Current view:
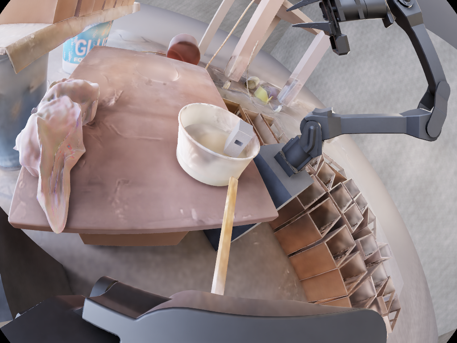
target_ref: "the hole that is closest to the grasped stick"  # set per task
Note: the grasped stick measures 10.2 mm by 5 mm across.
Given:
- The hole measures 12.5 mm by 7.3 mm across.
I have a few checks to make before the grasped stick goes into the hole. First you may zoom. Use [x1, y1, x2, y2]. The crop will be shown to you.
[190, 120, 290, 220]
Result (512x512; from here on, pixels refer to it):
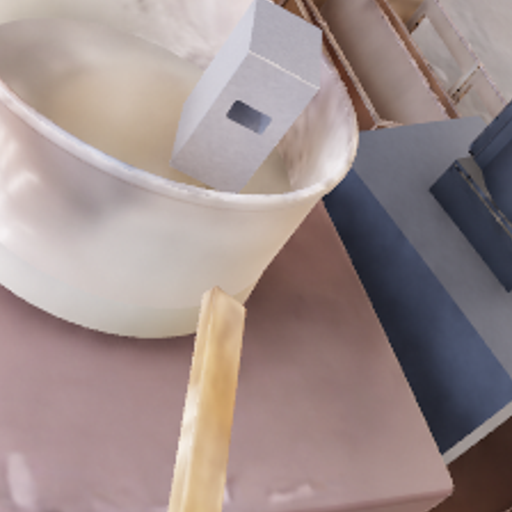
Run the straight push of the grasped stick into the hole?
No. Roll the grasped stick 14 degrees counterclockwise, as seen from its rear end. Then slide it straight in.
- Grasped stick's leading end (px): (224, 300)
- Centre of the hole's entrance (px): (248, 117)
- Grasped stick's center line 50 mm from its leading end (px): (200, 475)
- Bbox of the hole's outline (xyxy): [224, 99, 273, 135]
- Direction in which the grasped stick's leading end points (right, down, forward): [0.12, -0.67, 0.73]
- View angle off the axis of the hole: 35 degrees
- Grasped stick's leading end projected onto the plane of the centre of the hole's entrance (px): (250, 117)
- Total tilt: 1 degree
